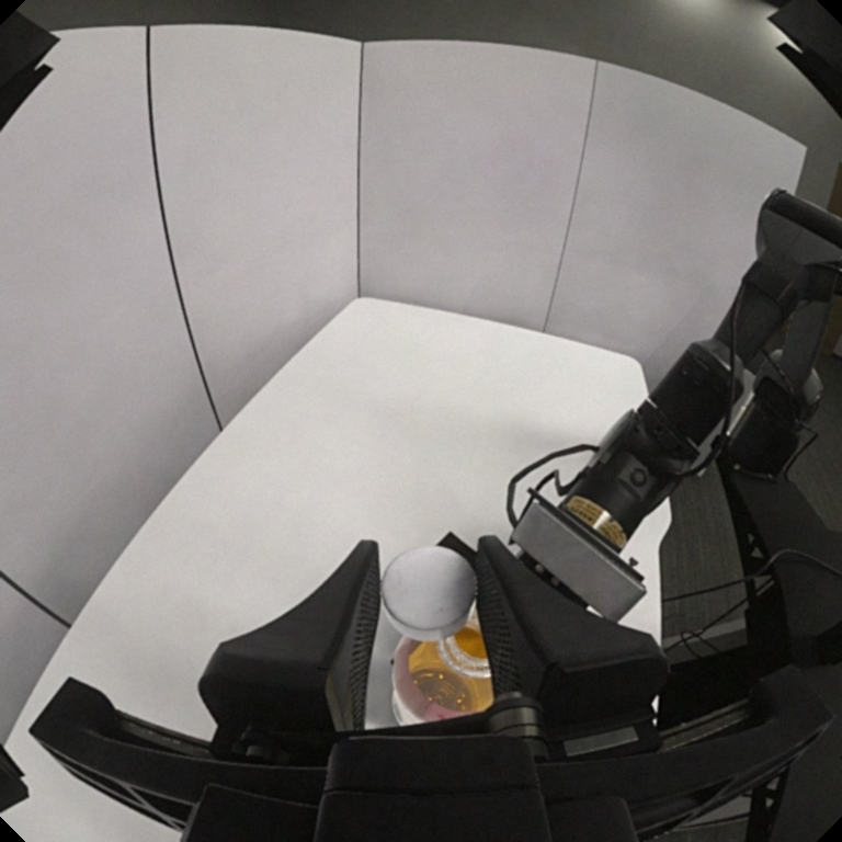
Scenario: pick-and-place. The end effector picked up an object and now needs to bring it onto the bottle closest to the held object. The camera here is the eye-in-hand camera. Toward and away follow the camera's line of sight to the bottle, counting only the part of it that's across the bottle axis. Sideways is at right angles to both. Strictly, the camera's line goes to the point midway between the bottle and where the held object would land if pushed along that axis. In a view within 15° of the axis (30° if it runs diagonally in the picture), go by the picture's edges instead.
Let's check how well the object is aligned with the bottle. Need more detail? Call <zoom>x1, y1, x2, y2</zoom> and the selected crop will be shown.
<zoom>330, 470, 640, 780</zoom>
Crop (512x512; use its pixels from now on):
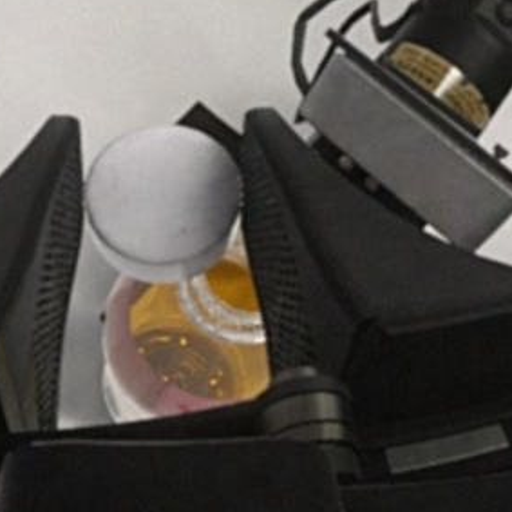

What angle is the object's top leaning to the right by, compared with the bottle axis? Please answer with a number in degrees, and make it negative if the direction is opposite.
-6

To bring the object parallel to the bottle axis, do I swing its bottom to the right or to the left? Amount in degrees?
Left, 6°

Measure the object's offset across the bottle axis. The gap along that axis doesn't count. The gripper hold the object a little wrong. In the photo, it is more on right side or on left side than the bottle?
Left side

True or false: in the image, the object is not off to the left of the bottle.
False

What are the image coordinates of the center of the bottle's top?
(252, 265)

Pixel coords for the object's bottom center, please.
(163, 215)

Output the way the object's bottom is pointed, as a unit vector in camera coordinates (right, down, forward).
[0.04, 0.76, 0.65]

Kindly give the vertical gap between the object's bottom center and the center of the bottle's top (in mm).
11 mm

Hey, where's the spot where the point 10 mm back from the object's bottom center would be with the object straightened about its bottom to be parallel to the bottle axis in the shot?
(167, 195)

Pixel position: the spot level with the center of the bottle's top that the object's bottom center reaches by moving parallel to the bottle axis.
(159, 234)

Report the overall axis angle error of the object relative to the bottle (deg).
6°
